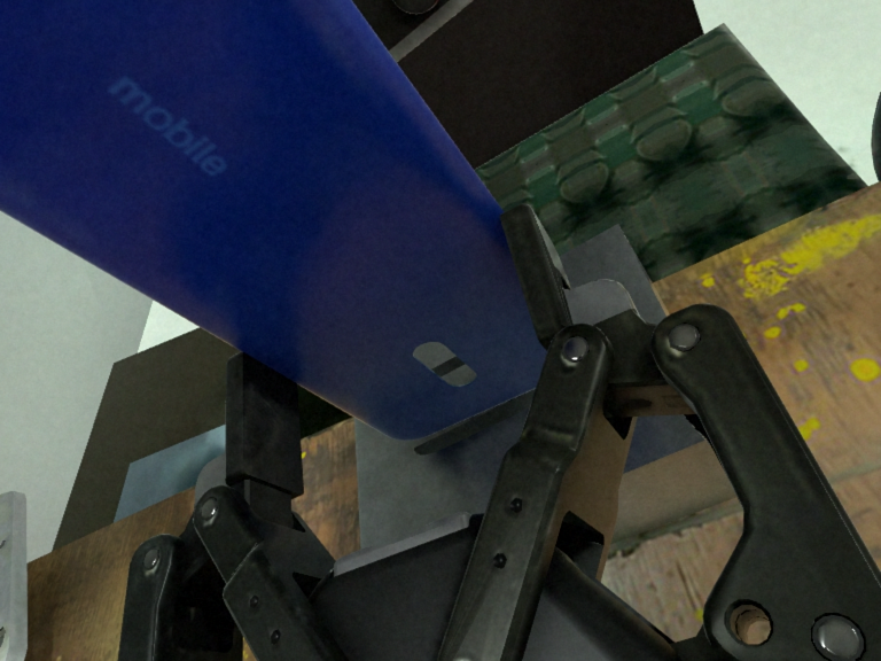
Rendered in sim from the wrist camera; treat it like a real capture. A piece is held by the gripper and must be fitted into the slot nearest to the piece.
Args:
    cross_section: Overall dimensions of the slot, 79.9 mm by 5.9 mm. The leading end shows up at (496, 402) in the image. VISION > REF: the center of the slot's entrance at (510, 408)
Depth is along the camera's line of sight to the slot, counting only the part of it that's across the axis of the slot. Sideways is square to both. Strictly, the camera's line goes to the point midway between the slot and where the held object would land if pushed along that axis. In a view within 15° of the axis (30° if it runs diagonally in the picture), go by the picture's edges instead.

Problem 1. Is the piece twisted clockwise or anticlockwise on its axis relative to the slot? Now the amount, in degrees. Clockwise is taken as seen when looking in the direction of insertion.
1° clockwise

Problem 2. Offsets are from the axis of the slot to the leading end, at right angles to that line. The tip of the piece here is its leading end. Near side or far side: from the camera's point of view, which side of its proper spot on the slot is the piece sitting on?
Far side

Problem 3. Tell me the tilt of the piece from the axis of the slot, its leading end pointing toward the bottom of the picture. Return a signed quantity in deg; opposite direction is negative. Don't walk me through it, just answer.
-1

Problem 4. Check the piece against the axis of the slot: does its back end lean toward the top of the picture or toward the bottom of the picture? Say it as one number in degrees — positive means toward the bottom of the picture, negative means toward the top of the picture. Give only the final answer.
1

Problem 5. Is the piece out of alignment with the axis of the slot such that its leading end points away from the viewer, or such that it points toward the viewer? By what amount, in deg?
6° away

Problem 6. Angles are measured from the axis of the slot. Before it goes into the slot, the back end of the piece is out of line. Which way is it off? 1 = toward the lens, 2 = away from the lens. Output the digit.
1

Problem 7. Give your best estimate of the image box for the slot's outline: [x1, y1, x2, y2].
[414, 354, 617, 454]

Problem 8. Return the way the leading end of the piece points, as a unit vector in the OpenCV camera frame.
[0.50, 0.45, 0.74]

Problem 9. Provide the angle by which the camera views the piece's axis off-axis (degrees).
34

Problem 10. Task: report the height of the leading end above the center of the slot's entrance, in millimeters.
3

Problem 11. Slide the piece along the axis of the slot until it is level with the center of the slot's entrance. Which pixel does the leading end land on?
(500, 405)
